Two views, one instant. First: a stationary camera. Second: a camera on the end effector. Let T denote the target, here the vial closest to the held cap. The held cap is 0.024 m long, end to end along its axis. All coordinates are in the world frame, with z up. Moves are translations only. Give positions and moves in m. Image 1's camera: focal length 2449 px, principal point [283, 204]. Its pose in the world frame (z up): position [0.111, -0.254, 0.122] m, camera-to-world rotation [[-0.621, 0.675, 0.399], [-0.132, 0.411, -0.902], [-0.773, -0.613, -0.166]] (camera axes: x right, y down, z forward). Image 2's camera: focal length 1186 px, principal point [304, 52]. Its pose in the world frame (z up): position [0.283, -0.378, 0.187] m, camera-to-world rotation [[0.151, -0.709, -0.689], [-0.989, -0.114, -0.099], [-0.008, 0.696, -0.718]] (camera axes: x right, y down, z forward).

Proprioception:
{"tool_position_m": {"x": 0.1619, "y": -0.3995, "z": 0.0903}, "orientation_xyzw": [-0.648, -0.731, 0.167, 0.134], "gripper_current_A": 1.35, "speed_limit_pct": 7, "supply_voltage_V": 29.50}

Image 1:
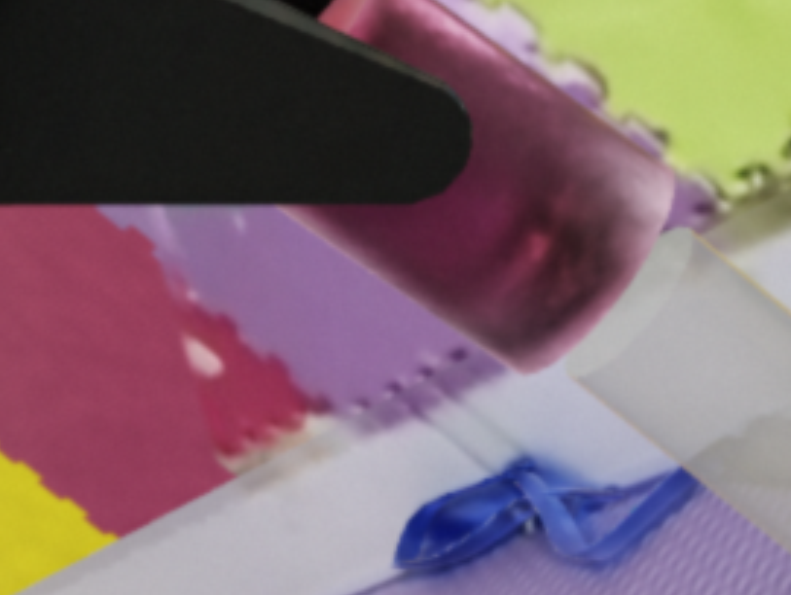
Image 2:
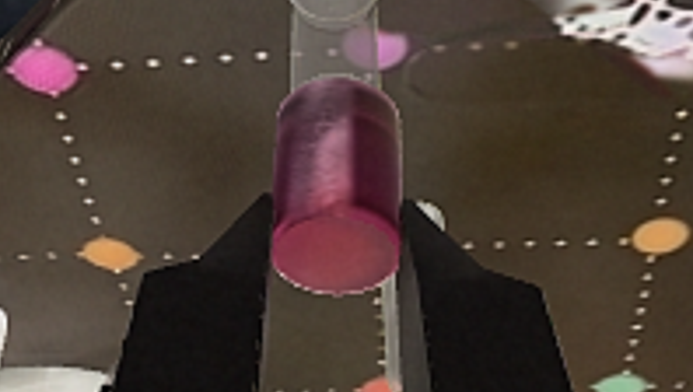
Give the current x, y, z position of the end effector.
{"x": 0.1619, "y": -0.3995, "z": 0.0903}
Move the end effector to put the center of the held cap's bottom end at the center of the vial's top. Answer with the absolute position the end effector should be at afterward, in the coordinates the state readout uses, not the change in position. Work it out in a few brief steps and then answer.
Now at {"x": 0.1619, "y": -0.3995, "z": 0.0903}
Move by {"x": 0.0001, "y": 0.0003, "z": -0.0032}
x: 0.1619 + 0.0001 = 0.1620
y: -0.3995 + 0.0003 = -0.3992
z: 0.0903 - 0.0032 = 0.0871
Answer: {"x": 0.1620, "y": -0.3992, "z": 0.0871}
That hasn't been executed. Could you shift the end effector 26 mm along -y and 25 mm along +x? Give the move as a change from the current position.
{"x": 0.0250, "y": -0.0260, "z": 0.0000}
